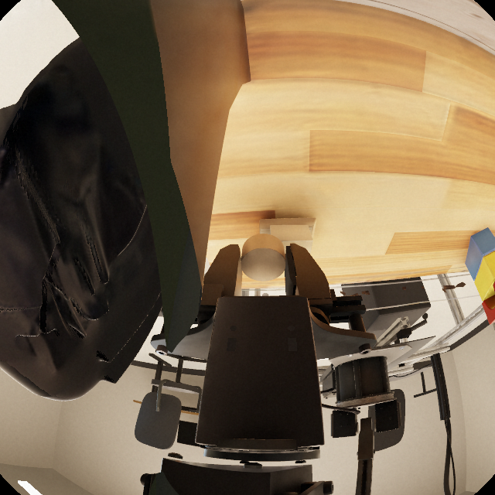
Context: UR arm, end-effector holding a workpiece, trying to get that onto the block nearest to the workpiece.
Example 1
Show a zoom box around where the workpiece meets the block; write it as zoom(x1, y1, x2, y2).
zoom(190, 150, 360, 320)
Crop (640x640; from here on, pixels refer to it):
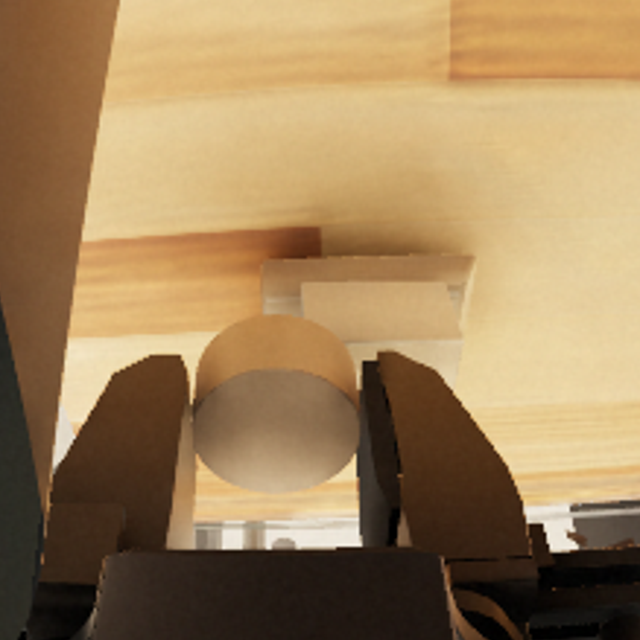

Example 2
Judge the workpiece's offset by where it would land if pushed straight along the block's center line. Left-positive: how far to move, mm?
-18.2 mm

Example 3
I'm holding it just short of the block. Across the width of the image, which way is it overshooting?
To the left.

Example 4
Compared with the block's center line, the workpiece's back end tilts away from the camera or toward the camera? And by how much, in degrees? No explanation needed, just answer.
10° toward

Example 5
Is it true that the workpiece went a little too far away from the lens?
No

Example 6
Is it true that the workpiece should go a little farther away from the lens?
Yes

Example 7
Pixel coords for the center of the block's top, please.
(378, 394)

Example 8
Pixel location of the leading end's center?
(276, 378)

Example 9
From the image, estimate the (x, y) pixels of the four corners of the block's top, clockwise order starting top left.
(302, 341), (466, 340), (444, 440), (300, 441)

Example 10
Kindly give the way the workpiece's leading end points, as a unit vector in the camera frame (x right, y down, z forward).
[0.05, -0.62, 0.78]

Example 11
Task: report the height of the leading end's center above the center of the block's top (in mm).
9.3

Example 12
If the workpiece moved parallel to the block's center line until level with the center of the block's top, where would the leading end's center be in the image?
(276, 338)
